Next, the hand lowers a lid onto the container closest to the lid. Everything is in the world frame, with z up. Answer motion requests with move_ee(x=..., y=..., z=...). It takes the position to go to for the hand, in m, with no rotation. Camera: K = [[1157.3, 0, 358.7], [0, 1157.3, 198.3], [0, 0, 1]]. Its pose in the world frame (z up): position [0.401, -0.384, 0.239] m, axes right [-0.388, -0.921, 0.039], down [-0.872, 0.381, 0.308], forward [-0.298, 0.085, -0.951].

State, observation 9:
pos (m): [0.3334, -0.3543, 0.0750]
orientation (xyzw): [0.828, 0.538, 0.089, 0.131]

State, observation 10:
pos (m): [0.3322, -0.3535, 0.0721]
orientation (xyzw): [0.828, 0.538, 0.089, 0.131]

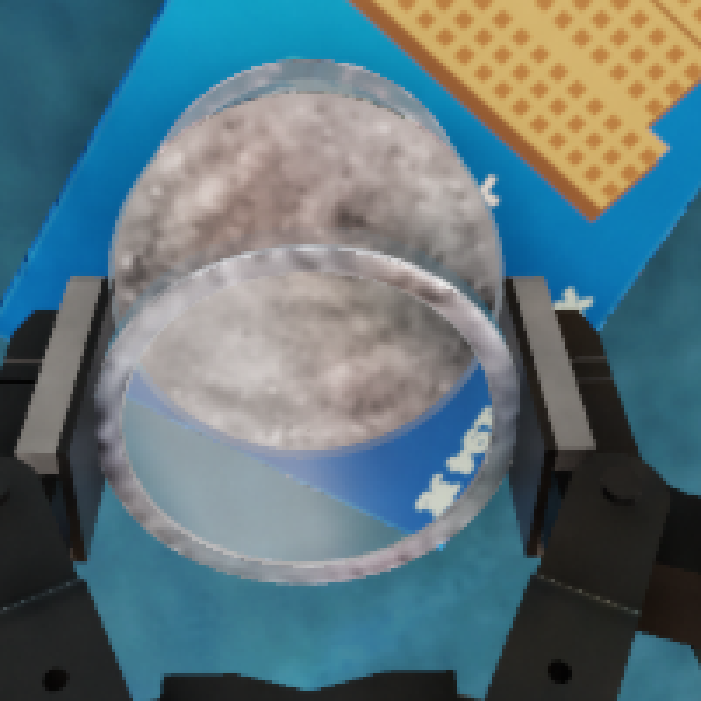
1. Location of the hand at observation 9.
[0.3334, -0.3543, 0.0750]
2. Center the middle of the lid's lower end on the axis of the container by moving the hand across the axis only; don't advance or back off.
move_ee(x=0.3471, y=-0.3598, z=0.0721)
